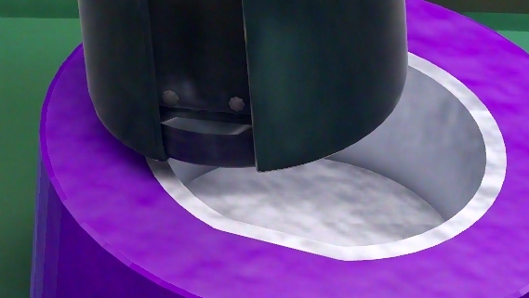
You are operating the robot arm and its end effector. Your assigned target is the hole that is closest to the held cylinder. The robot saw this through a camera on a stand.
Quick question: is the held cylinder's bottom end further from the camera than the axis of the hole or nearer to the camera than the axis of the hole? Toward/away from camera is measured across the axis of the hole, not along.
further
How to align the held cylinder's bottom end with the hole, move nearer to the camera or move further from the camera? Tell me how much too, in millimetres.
nearer, 5.1 mm
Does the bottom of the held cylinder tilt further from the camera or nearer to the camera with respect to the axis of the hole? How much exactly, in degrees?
nearer, 1°
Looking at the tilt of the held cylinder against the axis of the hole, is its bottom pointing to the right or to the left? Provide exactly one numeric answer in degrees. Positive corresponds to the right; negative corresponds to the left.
9
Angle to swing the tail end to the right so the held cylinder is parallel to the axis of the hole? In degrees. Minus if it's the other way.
9
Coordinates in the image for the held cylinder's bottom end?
[249, 83]
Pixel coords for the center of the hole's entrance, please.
[324, 139]
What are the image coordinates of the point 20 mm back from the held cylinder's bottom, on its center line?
[243, 14]
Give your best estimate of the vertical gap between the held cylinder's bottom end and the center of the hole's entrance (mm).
10.2 mm
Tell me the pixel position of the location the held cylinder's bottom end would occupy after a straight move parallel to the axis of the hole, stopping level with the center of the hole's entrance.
[245, 117]
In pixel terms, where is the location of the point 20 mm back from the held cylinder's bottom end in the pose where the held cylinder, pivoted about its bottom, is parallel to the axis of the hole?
[256, 16]
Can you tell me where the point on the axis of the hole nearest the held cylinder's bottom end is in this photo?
[328, 106]
